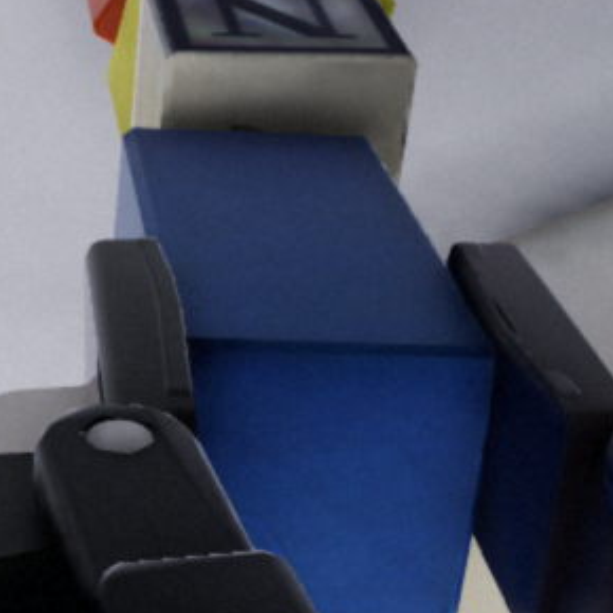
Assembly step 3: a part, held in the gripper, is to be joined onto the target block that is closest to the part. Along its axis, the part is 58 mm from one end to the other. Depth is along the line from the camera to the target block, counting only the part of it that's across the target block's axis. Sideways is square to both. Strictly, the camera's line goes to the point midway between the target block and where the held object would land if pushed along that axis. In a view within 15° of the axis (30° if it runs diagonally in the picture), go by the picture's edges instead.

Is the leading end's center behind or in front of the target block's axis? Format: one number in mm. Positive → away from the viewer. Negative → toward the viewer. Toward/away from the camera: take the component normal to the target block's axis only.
+5.2

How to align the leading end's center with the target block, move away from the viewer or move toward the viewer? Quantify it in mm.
toward, 5.2 mm

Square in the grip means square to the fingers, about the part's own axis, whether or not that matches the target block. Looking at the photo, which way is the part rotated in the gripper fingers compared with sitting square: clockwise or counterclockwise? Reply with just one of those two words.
clockwise

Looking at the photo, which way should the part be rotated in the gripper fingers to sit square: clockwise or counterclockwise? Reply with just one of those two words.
counterclockwise

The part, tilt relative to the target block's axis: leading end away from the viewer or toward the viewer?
away

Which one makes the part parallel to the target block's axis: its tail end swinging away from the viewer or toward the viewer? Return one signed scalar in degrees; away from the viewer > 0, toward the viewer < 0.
+5

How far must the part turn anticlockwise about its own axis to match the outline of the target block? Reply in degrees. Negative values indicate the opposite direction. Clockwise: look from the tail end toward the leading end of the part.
+1
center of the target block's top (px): [281, 170]
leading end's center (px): [234, 245]
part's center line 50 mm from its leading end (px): [305, 449]
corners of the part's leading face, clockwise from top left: [119, 124], [372, 134], [342, 359], [103, 351]
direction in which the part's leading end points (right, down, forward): [-0.03, -0.40, 0.92]
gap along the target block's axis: 4.2 mm
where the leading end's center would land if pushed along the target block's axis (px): [229, 229]
